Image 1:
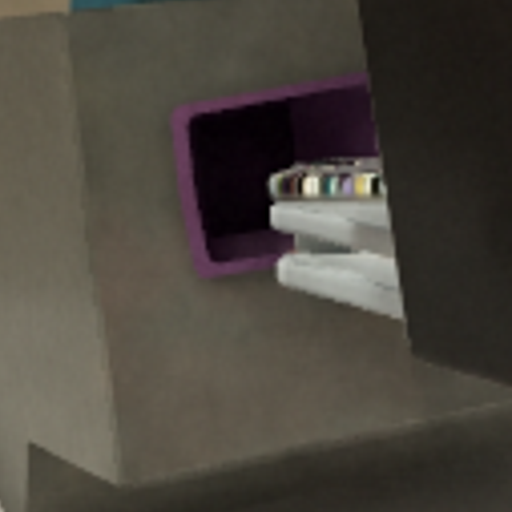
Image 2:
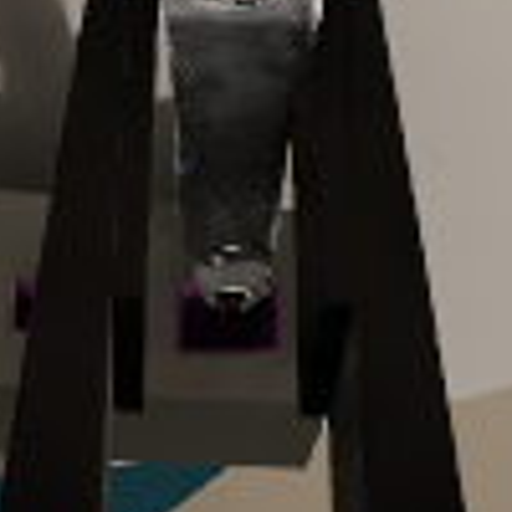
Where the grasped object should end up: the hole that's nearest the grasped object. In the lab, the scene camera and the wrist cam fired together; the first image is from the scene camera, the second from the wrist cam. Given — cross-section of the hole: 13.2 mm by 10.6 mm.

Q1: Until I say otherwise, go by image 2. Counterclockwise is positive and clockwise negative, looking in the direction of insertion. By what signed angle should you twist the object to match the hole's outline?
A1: +3°
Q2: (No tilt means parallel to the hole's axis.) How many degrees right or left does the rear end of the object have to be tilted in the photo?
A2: 6° right.
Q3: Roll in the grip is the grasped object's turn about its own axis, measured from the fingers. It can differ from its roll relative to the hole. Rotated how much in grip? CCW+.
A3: -2°
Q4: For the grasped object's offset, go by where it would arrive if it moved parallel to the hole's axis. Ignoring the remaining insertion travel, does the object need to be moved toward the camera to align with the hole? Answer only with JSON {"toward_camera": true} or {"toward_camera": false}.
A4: {"toward_camera": true}
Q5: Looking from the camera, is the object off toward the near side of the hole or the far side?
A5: Far side
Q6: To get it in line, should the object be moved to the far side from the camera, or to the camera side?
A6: To the camera side, 2.8 mm.
